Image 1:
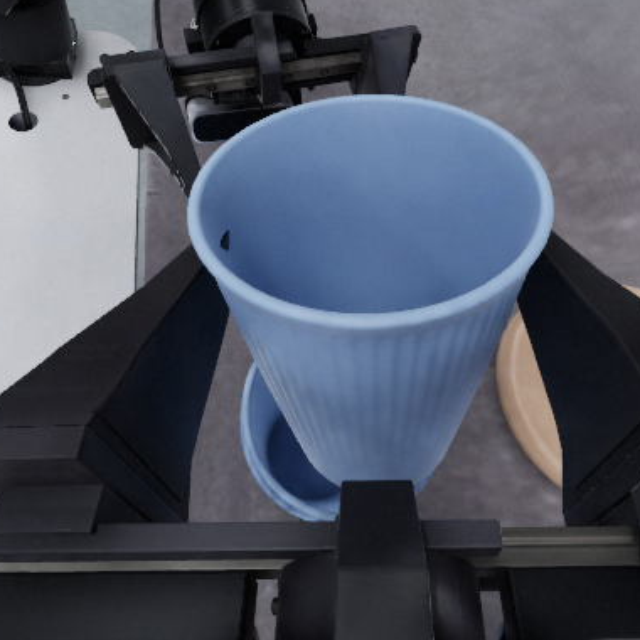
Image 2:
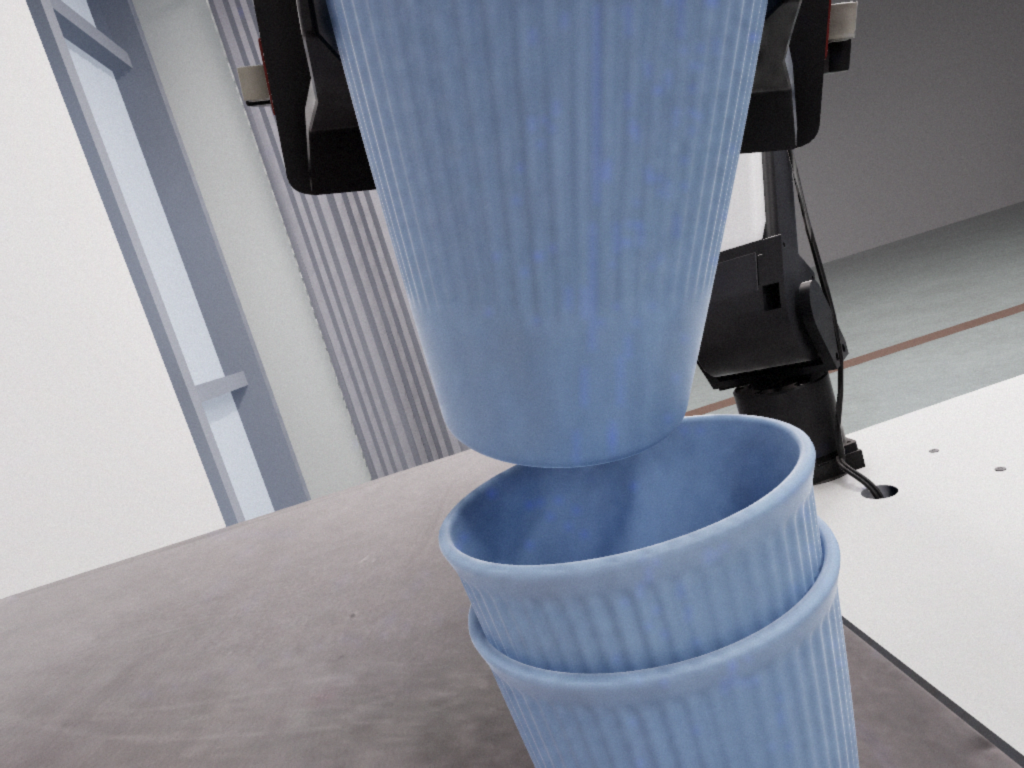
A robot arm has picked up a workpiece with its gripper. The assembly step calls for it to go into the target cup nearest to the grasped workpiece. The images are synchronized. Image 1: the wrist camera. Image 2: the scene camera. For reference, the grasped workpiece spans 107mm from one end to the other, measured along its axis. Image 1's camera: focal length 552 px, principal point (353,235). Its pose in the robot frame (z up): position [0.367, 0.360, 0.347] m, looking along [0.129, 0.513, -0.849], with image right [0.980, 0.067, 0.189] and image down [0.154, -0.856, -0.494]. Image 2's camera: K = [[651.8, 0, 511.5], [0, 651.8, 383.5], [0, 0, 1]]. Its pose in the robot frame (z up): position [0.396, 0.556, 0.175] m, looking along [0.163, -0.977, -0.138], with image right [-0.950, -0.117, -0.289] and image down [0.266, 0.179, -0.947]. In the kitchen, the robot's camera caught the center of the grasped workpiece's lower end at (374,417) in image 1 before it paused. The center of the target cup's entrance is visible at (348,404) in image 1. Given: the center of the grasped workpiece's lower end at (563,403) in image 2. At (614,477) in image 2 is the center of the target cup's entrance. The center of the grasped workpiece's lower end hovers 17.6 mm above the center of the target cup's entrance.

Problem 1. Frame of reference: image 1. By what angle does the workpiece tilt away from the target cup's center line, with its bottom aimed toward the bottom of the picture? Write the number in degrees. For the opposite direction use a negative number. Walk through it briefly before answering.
Bottom at (374,417)
50 mm back along its center line: (372,332)
If it were straight, that would be at (413,379)
The difference has a component of 48.1 px toward the top of the picture
At about 3.32 px/mm, that's 48.1 / 3.32 = 14.5 mm
Its back end leans asin(14.5 / 50) = 17° that way, so its bottom points toward the bottom of the picture
Final answer: 17
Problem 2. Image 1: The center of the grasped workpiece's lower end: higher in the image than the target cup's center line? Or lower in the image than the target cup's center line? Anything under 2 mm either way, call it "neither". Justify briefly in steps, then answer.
Bottom at (374,417), target cup at (348,404)
Gap along the axis ≈ 17.6 mm
Pushed straight in, it lands at (364,426)
Its miss has a component of 21.5 px toward the bottom of the picture
Scale that way ≈ 2.62 px/mm
Offset = 21.5 / 2.62 = 8.2 mm
Final answer: Lower
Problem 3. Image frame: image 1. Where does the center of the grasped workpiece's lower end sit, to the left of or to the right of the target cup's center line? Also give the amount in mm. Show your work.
Bottom at (374,417), target cup at (348,404)
Gap along the axis ≈ 17.6 mm
Pushed straight in, it lands at (364,426)
Its miss has a component of 16.4 px right
Scale that way ≈ 2.5 px/mm
Offset = 16.4 / 2.5 = 6.6 mm
Final answer: 6.6 mm right
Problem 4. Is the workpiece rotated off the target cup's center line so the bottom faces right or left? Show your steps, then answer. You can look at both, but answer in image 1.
Bottom at (374,417)
50 mm back along its center line: (372,332)
If it were straight, that would be at (413,379)
The difference has a component of 36.6 px left
At about 3.31 px/mm, that's 36.6 / 3.31 = 11.1 mm
Its back end leans asin(11.1 / 50) = 13° that way, so its bottom points right
Final answer: Right
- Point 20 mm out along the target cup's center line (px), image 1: (358,391)
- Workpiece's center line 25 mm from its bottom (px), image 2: (558,301)
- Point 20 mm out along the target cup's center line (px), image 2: (589,392)
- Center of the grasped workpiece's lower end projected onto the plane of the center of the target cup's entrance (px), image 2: (583,473)
